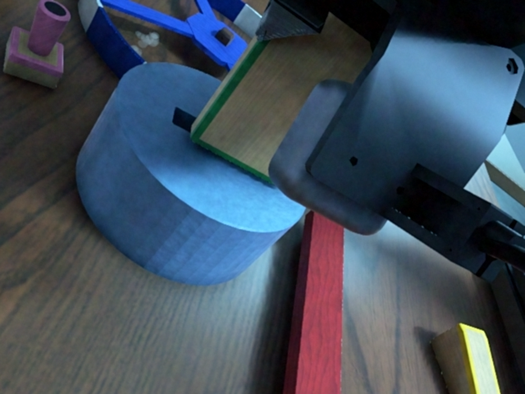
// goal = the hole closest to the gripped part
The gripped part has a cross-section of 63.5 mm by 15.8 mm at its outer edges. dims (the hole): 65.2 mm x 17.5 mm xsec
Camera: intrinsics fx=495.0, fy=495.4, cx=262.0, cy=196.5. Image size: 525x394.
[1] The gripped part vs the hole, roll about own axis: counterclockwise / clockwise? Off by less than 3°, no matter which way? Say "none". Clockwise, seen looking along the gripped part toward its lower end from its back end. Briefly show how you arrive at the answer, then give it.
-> Across its lower end, its midline runs from (190, 132) to (280, 182)
Matched to the hole, that would run from (189, 133) to (280, 181)
So it's rolled about 1° clockwise
Final answer: none
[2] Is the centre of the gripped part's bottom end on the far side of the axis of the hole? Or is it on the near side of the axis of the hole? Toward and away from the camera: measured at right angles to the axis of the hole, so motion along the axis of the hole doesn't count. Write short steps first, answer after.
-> Lower end at (237, 158), hole at (221, 140)
Gap along the axis ≈ 2.6 mm
Pushed straight in, it lands at (234, 161)
Its miss has a component of 8.1 px to the near side
Scale that way ≈ 0.89 px/mm
Offset = 8.1 / 0.89 = 9.1 mm
Final answer: Near side
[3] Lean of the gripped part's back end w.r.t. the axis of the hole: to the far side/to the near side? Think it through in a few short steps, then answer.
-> If it were straight, the gripped part would be seen about 58° from end-on
It's seen about 62° from end-on
Its back end leans 62 - 58 = 4° to the far side, so its lower end points to the near side
Final answer: Far side
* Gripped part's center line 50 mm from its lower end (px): (288, 94)
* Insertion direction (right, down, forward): [-0.58, 0.60, 0.55]
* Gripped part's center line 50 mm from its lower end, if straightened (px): (288, 97)
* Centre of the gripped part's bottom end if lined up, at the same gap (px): (223, 137)
